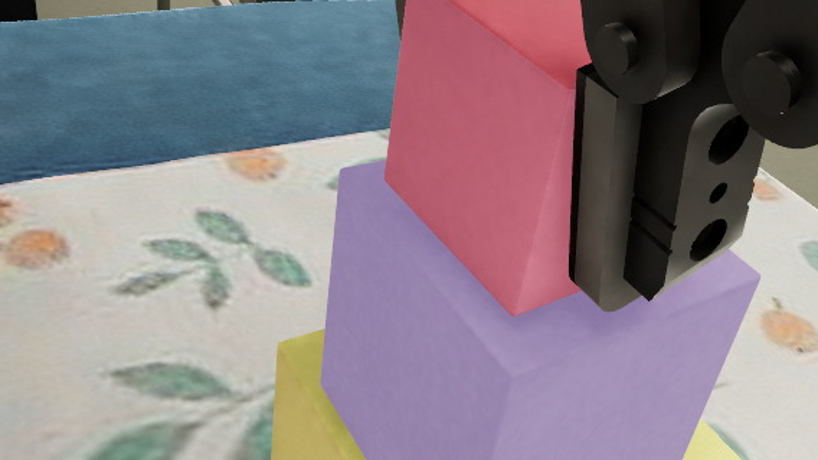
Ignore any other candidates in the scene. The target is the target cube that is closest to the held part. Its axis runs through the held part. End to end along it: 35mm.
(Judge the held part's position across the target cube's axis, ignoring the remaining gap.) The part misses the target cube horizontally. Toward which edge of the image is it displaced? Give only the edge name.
left

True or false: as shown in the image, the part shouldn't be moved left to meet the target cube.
True

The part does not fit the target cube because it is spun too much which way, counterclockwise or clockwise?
counterclockwise

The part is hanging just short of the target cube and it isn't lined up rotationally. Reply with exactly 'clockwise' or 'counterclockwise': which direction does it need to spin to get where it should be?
clockwise

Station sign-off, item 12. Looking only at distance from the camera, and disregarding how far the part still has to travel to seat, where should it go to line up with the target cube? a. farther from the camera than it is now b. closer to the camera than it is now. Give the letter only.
a
